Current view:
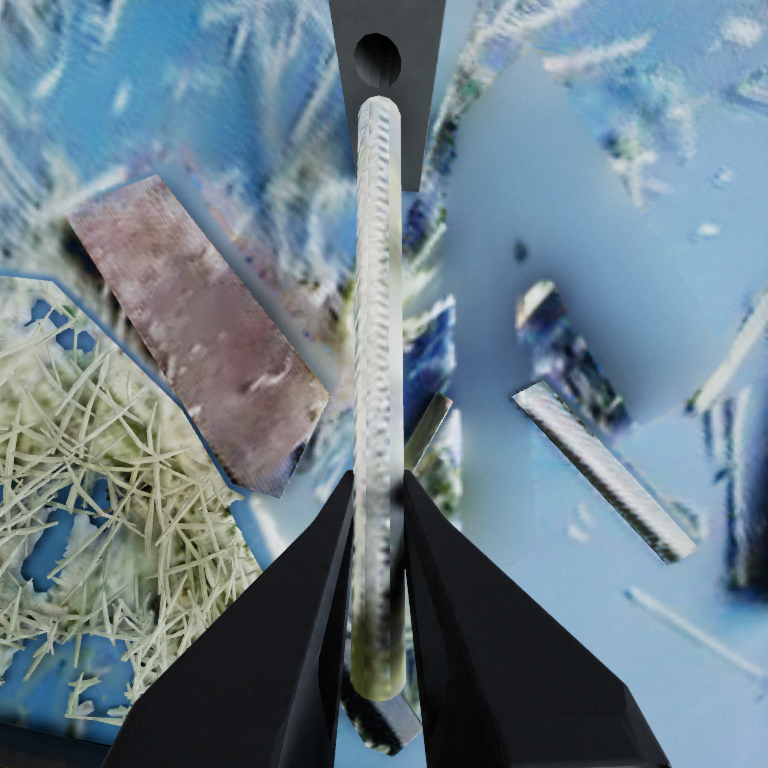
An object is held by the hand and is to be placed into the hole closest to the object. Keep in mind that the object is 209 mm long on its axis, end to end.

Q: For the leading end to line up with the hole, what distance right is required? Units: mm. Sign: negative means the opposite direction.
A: -3.5
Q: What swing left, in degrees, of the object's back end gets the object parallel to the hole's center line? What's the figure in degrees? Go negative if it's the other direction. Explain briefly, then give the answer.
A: Leading end at (379, 119)
50 mm back along its center line: (378, 227)
If it were straight, that would be at (365, 234)
The difference has a component of 11.8 px right
At about 2.46 px/mm, that's 11.8 / 2.46 = 4.8 mm
Its back end leans asin(4.8 / 50) = 6° that way, so its leading end points left
=> 6
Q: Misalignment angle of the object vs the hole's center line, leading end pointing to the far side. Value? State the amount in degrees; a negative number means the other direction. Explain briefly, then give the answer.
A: If it were straight, the object would be seen about 46° from end-on
It's seen about 40° from end-on
Its back end leans 46 - 40 = 6° to the near side, so its leading end points to the far side
=> 6
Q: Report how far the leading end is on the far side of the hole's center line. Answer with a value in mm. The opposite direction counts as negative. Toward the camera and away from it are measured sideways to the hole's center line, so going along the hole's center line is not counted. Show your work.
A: Leading end at (379, 119), hole at (377, 62)
Gap along the axis ≈ 15.3 mm
Pushed straight in, it lands at (383, 84)
Its miss has a component of 19.6 px to the far side
Scale that way ≈ 2.61 px/mm
Offset = 19.6 / 2.61 = 7.5 mm
=> 7.5
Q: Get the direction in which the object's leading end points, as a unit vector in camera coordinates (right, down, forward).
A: [0.00, -0.99, 0.14]
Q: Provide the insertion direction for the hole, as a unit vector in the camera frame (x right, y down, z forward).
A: [0.11, -0.99, 0.04]
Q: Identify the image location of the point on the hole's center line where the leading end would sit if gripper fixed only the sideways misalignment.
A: (373, 99)
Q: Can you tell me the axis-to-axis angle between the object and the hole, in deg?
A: 9°
